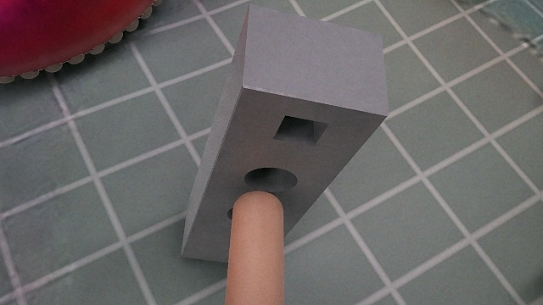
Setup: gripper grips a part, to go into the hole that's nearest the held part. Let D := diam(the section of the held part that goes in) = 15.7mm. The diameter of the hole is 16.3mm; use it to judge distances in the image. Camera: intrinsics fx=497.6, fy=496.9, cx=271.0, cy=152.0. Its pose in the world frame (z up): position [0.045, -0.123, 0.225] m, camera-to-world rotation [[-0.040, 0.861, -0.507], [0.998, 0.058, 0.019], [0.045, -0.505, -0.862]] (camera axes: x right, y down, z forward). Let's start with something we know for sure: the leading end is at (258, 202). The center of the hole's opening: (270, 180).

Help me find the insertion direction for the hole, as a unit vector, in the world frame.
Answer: [-1.00, 0.00, 0.00]
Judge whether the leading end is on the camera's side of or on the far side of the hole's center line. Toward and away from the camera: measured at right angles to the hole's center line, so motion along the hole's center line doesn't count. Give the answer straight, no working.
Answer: far side
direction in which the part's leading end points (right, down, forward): [0.01, -0.67, 0.74]
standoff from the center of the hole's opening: 4 mm
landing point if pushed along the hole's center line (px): (259, 191)
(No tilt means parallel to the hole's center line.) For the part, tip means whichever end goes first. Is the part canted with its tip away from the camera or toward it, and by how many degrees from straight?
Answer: Tip away from the camera, 17.2°
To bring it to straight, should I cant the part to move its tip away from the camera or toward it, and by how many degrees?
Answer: Tip toward the camera, 17.2°
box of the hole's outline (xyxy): [244, 167, 297, 191]
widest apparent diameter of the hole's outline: 53 px
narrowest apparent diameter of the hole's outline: 24 px
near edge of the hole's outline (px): (271, 167)
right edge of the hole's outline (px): (297, 181)
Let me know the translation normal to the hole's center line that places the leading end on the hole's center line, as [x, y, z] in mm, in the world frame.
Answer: [0.0, 3.4, 8.0]
